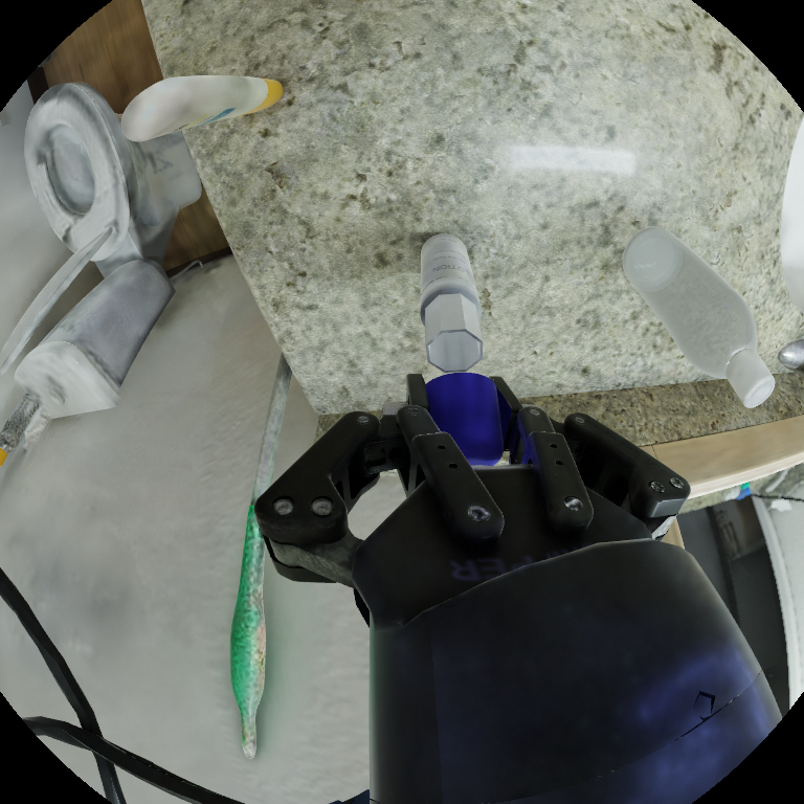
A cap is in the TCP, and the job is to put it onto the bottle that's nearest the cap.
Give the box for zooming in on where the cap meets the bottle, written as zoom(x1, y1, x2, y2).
zoom(360, 310, 580, 530)
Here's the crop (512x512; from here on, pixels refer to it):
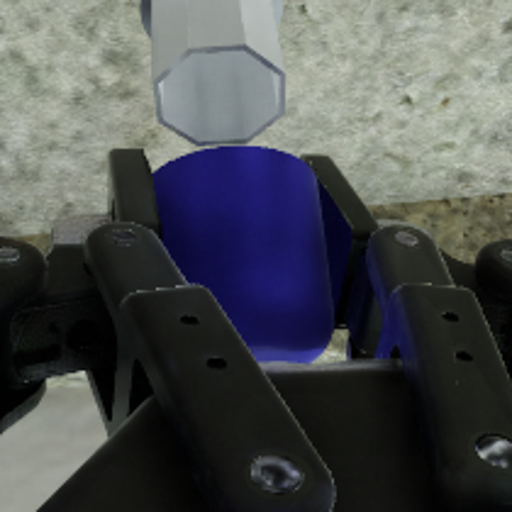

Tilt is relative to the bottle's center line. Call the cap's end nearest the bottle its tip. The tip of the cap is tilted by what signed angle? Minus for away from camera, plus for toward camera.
+12.6°

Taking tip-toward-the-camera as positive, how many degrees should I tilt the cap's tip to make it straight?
-12.6 degrees

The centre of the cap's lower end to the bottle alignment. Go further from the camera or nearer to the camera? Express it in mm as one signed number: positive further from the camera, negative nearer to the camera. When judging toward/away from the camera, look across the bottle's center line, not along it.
-7.1

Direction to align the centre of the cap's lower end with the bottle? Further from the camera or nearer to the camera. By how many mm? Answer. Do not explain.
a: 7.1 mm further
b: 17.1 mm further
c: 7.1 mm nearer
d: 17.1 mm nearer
c

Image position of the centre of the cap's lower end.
(229, 193)

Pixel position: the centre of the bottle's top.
(219, 98)

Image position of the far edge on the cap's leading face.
(232, 233)

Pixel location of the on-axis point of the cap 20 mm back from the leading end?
(236, 284)

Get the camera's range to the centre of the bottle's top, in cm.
17.2 cm

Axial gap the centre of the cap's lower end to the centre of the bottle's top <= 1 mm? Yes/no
No

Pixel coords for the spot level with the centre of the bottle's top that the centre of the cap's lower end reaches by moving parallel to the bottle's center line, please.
(222, 122)
